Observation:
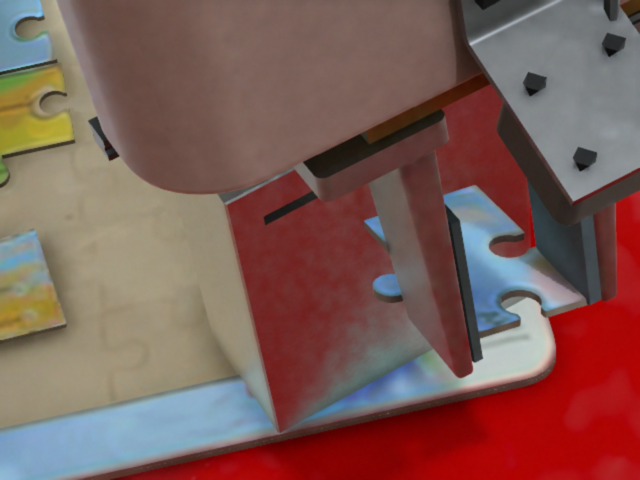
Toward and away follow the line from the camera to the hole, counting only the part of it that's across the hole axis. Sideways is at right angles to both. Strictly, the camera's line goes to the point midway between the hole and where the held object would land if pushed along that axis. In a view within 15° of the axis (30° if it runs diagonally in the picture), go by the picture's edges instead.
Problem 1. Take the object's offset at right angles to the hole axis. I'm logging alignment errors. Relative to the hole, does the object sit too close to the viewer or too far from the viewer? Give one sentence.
It sits too far from the viewer.
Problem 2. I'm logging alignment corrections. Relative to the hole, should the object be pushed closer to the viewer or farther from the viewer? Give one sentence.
It should be pushed closer to the viewer.
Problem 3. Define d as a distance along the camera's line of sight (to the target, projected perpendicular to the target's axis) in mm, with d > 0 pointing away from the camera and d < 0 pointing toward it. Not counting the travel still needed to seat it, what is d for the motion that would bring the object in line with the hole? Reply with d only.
-8.5
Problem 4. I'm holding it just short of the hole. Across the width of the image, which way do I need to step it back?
To the left.
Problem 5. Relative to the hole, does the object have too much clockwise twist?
Yes.
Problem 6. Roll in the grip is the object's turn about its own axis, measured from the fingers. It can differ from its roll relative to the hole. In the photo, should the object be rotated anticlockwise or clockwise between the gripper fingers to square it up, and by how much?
It should be rotated 13° anticlockwise between the fingers.
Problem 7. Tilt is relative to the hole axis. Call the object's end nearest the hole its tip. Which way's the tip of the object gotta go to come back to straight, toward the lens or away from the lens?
Toward
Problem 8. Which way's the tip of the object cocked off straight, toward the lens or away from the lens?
Away
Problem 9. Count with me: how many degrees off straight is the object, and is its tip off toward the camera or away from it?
16 degrees, away from the camera.
